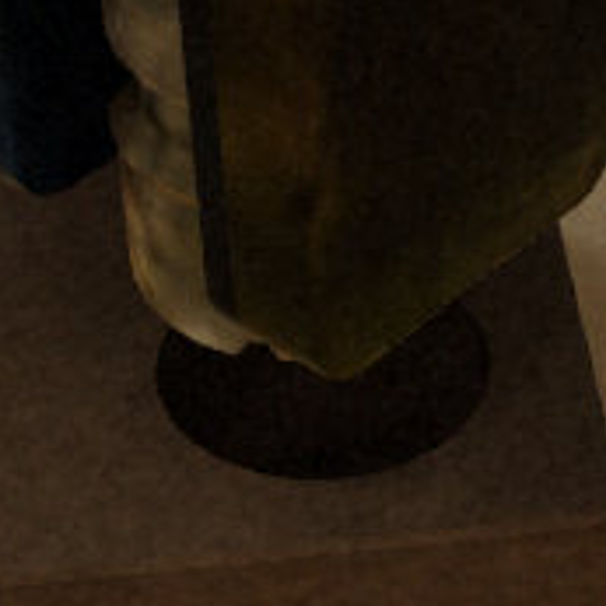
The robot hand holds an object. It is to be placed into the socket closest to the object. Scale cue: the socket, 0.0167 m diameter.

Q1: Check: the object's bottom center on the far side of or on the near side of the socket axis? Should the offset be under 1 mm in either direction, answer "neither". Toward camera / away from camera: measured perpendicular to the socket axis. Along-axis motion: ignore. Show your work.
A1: Bottom at [294, 267], socket at [323, 365]
Gap along the axis ≈ 7.6 mm
Pushed straight in, it lands at [302, 390]
Its miss has a component of 23.2 px to the near side
Scale that way ≈ 13.29 px/mm
Offset = 23.2 / 13.29 = 1.7 mm
Answer: near side
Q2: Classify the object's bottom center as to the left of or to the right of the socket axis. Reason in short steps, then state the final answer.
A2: Bottom at [294, 267], socket at [323, 365]
Gap along the axis ≈ 7.6 mm
Pushed straight in, it lands at [302, 390]
Its miss has a component of 22.2 px left
Scale that way ≈ 20.07 px/mm
Offset = 22.2 / 20.07 = 1.1 mm
Answer: left
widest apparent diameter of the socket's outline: 336 px
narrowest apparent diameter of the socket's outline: 221 px
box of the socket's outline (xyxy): [155, 257, 491, 480]
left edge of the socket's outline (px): [154, 374]
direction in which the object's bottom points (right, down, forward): [0.03, 0.61, 0.80]
